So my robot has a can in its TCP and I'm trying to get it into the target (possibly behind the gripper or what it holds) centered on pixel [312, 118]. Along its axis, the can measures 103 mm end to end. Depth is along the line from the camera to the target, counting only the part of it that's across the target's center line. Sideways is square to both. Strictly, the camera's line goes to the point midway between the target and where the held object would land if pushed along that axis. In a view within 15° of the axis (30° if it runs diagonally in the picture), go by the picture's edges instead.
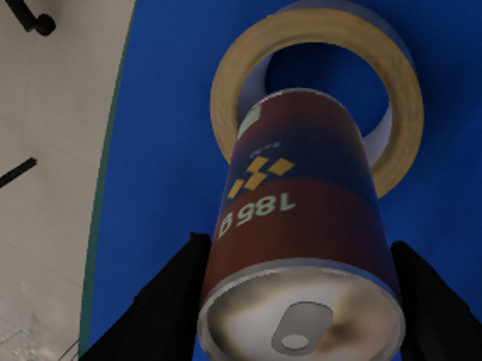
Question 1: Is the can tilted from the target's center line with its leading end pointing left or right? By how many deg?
Left, 12°
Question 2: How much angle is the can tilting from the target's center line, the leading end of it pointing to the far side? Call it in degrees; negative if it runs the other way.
-1
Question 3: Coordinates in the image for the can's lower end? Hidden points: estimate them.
[298, 143]
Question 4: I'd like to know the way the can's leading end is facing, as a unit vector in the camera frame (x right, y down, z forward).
[0.01, -0.38, 0.93]
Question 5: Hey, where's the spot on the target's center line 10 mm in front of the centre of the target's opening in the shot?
[308, 125]
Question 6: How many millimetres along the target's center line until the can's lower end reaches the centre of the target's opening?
33.9 mm
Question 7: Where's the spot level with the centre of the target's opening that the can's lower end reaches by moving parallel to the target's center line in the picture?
[311, 116]
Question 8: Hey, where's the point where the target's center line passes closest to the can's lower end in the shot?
[299, 144]
